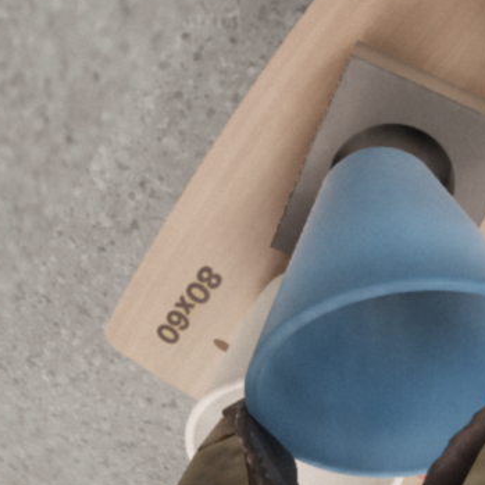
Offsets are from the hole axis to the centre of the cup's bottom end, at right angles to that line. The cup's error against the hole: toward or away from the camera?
Toward
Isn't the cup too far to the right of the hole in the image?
No
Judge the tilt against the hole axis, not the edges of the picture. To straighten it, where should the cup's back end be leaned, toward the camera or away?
It should be leaned toward the camera.
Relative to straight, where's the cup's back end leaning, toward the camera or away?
It's leaning away from the camera.
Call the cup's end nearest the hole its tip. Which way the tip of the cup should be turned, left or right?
It should be turned to the right.
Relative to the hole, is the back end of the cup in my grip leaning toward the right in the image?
Yes
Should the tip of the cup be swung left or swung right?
It should be swung right.
